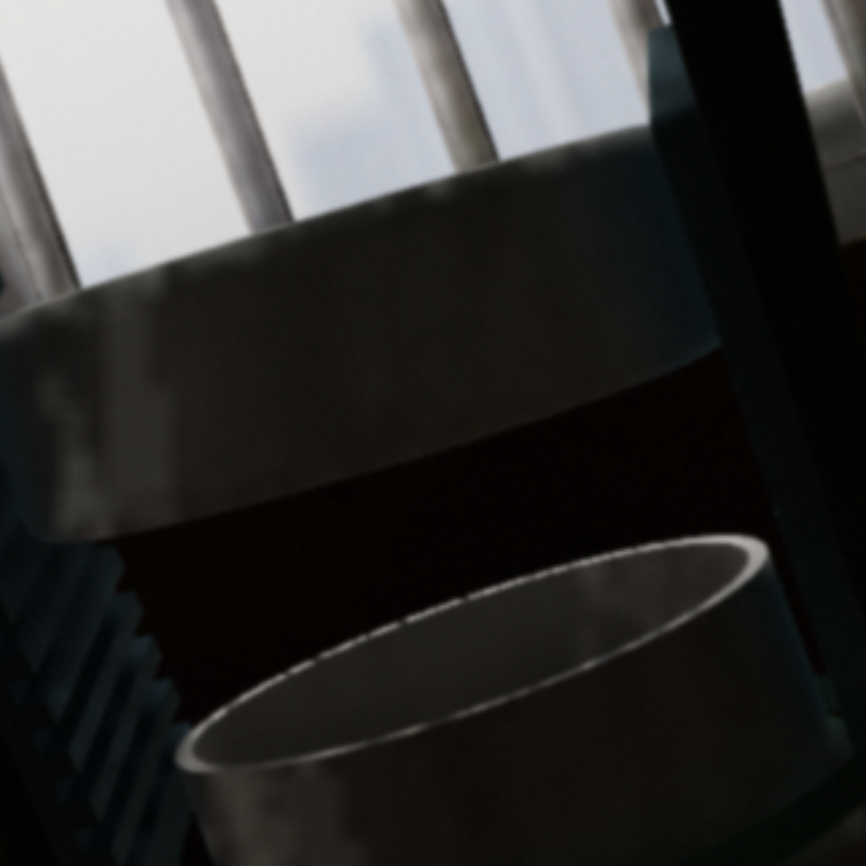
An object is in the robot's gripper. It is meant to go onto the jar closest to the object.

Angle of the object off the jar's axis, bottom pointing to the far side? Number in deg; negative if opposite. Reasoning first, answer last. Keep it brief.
If it were straight, the object would be seen about 85° from end-on
It's seen about 86° from end-on
Its back end leans 86 - 85 = 1° to the far side, so its bottom points to the near side
So: -1

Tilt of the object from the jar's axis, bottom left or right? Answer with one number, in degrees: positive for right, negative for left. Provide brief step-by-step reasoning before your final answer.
Bottom at (380, 441)
10 mm back along its center line: (339, 303)
If it were straight, that would be at (330, 306)
The difference has a component of 9.3 px right
At about 14.44 px/mm, that's 9.3 / 14.44 = 0.6 mm
Its back end leans asin(0.6 / 10) = 3° that way, so its bottom points left
So: -3

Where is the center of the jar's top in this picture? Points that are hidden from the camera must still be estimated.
(465, 648)

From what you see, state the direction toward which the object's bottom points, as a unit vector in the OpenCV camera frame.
[0.29, 0.96, 0.02]

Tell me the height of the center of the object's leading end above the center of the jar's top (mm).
15.3 mm

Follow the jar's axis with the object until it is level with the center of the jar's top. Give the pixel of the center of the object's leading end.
(456, 646)
